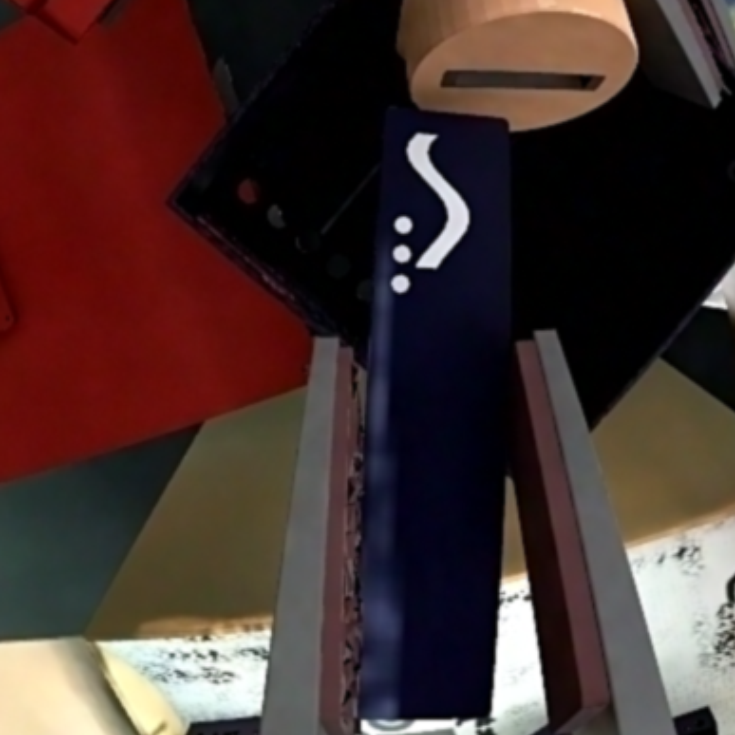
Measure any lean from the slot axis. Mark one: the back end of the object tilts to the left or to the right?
left

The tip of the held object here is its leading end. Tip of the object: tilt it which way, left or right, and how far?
7° to the left

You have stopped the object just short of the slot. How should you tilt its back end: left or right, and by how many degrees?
Right, 7°

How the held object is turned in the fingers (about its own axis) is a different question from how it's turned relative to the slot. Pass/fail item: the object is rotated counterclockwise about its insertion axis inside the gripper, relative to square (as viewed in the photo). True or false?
False

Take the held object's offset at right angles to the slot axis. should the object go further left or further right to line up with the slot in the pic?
further right
